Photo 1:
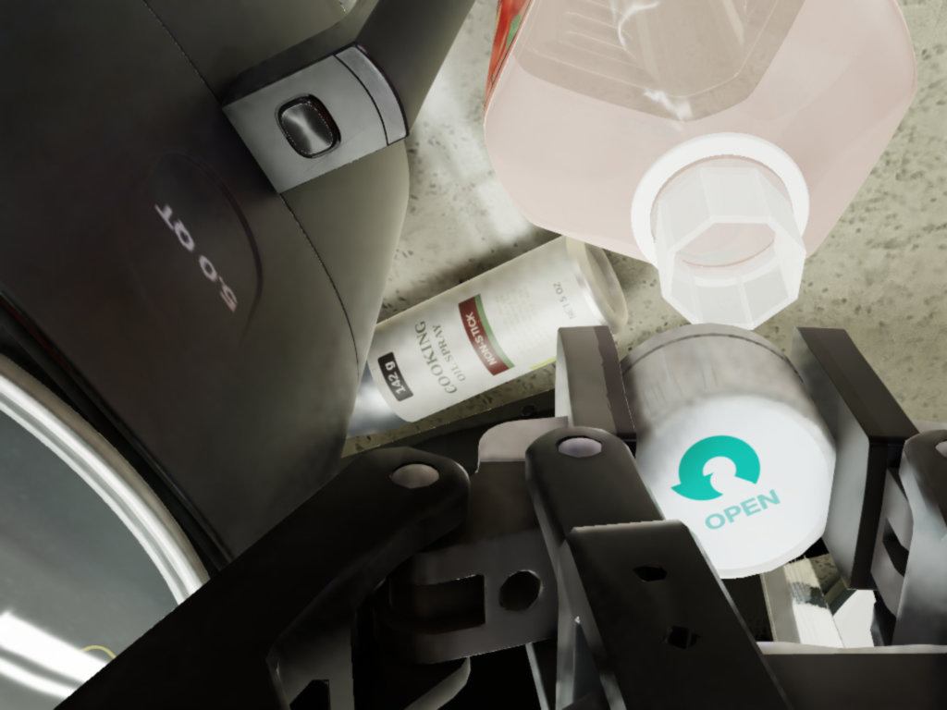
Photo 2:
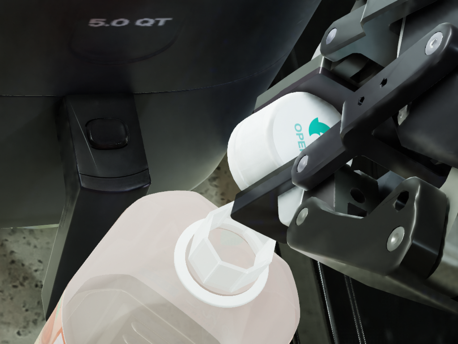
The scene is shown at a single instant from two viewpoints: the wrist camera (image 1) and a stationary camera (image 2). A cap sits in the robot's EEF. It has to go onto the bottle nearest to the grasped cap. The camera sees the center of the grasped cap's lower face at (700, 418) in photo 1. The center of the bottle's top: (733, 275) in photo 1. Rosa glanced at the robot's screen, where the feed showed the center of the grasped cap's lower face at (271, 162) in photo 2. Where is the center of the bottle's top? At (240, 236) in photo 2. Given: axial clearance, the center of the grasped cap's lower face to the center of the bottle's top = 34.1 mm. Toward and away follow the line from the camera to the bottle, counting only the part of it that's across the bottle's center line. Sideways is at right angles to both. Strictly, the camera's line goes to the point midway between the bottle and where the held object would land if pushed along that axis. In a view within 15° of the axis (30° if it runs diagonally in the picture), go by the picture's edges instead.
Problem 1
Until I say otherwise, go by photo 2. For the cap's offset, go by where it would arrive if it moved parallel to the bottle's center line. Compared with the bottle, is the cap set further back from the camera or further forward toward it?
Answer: Further back
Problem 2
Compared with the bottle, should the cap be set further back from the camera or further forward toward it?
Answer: Further forward
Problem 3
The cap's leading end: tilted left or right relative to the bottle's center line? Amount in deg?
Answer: 12 deg left
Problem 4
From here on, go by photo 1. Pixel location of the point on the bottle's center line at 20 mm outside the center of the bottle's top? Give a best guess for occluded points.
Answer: (750, 344)
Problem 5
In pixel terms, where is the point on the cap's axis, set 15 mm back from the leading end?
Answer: (717, 469)
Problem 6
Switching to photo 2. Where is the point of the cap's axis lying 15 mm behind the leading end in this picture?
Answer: (298, 144)
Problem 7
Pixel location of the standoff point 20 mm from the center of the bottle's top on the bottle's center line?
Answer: (261, 211)
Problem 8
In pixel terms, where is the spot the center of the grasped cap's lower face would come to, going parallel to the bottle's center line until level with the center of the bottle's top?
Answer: (236, 208)
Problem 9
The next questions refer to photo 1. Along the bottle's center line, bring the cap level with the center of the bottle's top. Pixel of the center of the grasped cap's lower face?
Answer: (678, 292)
